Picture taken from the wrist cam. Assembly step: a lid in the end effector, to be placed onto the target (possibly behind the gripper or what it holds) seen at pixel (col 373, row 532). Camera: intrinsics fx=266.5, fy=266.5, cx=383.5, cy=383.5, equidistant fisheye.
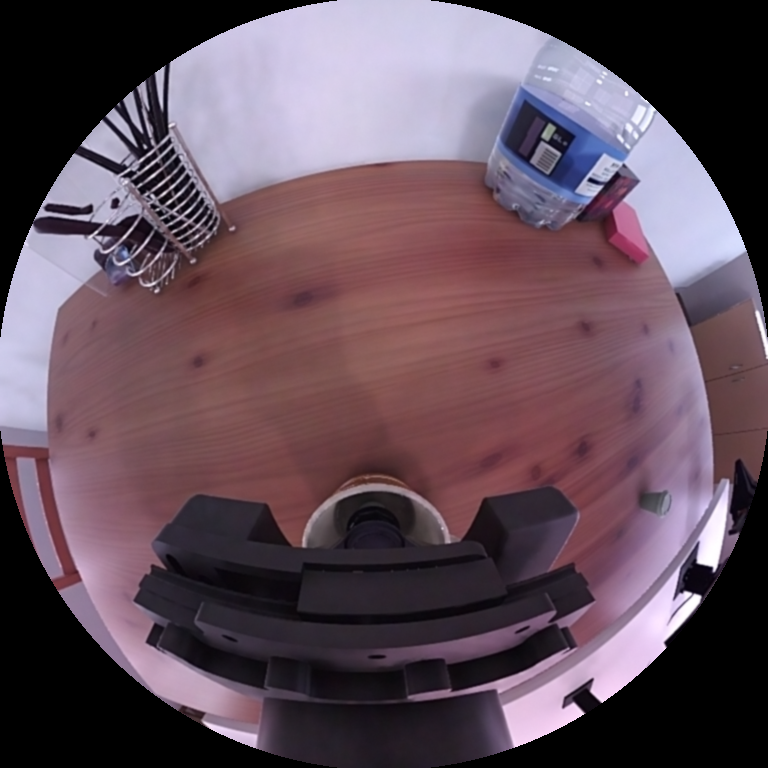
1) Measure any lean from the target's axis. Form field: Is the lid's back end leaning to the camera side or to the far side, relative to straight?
The back end leans 5° to the far side.

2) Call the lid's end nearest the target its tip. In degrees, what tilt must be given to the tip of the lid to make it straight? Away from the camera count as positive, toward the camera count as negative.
+5°

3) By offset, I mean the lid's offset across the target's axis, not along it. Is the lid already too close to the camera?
No
